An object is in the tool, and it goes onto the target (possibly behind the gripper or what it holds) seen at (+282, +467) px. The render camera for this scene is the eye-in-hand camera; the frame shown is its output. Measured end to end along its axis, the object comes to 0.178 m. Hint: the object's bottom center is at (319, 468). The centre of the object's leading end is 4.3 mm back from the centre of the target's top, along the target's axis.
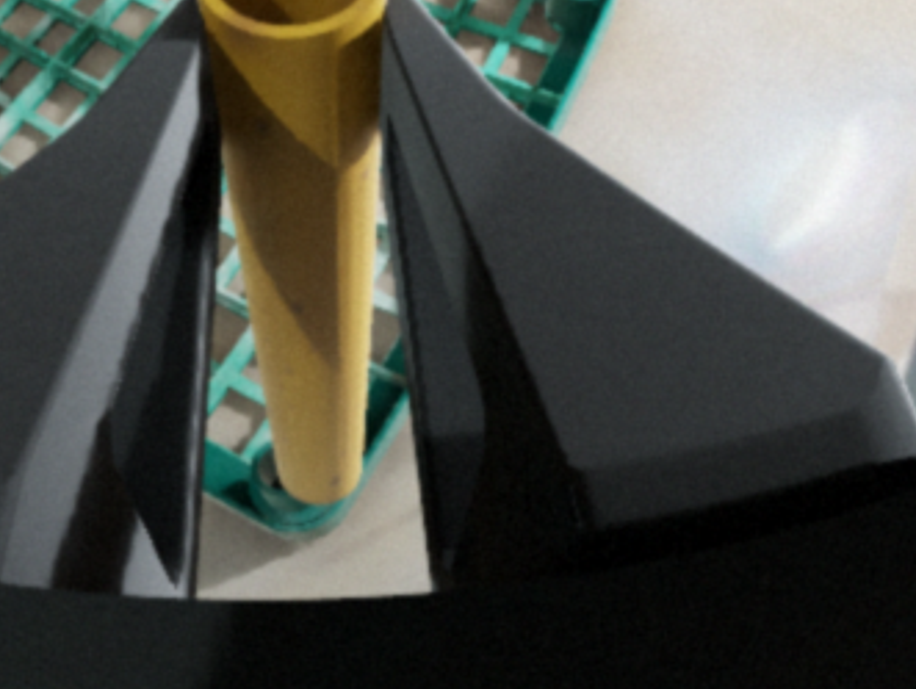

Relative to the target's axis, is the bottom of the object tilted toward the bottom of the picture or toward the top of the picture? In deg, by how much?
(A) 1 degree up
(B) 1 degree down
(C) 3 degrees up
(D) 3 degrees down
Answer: D
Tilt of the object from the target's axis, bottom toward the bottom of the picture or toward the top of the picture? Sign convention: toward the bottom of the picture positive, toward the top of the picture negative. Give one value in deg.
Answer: +3
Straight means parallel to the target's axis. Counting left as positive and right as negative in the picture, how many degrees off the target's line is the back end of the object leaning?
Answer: -5°
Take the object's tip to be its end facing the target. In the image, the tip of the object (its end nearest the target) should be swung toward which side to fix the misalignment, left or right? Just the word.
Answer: right
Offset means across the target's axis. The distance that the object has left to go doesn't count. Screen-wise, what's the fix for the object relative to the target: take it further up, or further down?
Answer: Take it further up on the screen.
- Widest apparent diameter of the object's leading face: 83 px
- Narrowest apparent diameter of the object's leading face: 73 px
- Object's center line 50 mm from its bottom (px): (315, 402)
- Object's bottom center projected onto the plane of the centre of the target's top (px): (321, 471)
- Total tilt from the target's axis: 6 degrees
